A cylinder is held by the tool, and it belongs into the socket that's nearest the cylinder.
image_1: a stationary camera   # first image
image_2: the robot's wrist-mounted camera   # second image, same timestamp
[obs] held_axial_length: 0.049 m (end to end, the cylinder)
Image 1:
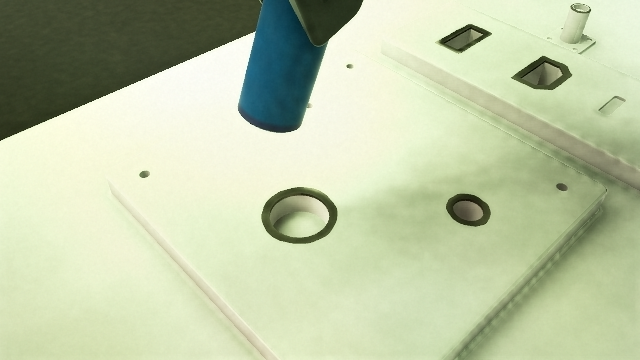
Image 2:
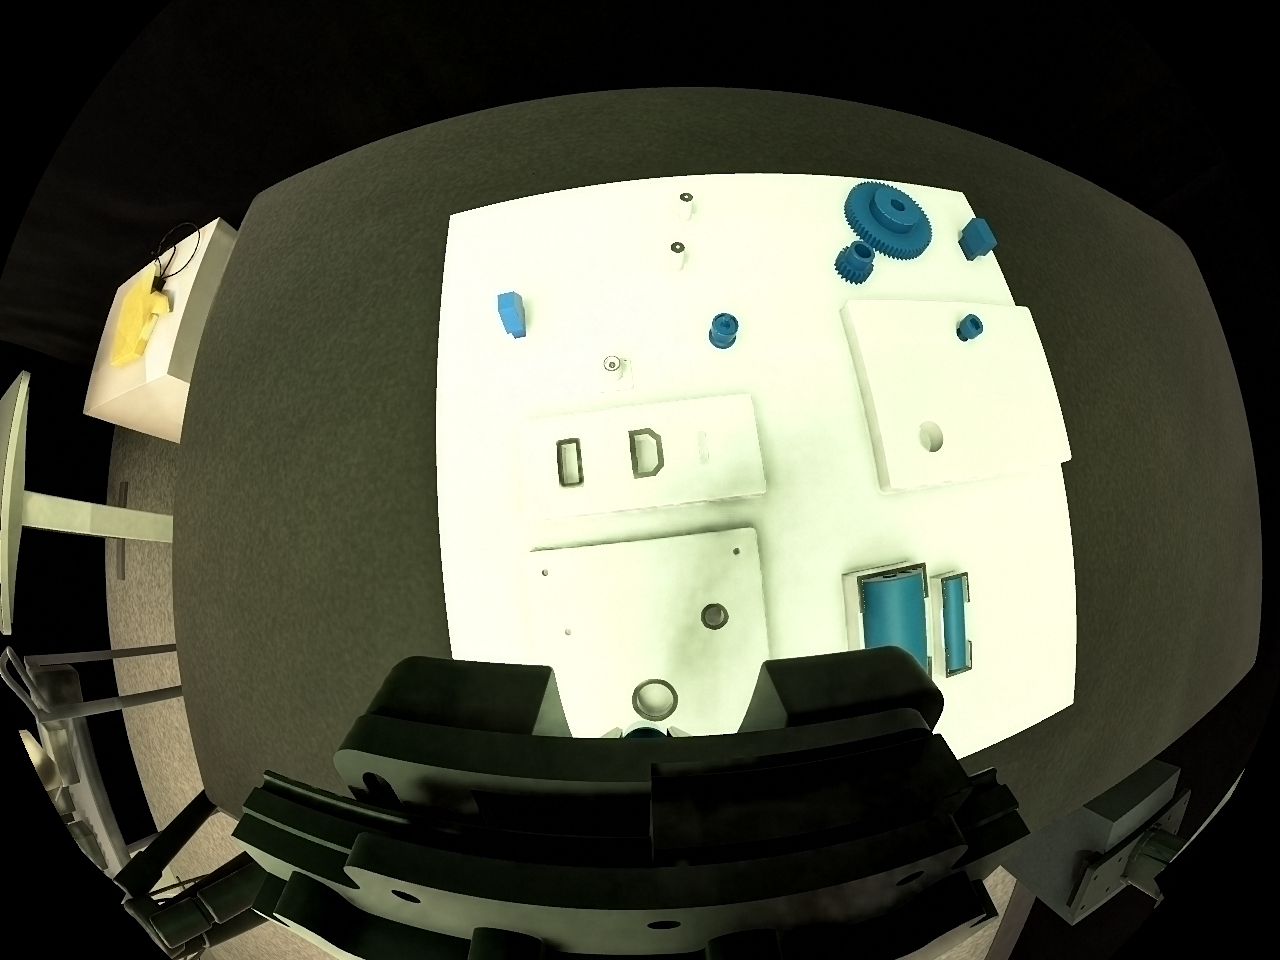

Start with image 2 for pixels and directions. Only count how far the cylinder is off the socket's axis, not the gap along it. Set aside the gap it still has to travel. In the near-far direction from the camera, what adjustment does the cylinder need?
Move it nearer the camera.

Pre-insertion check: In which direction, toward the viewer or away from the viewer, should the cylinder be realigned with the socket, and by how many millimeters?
Toward the viewer, 5.6 mm

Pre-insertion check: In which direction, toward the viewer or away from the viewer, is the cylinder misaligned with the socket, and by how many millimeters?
Away from the viewer, 5.6 mm

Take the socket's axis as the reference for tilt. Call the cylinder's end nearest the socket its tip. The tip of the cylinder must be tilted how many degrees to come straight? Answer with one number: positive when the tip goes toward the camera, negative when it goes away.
+18°

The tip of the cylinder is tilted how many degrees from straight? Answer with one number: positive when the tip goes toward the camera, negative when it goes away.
-18°

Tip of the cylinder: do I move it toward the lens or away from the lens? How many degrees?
Toward the lens, 18°

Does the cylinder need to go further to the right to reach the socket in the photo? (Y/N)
Y

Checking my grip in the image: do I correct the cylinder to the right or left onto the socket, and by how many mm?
Right, 3.6 mm
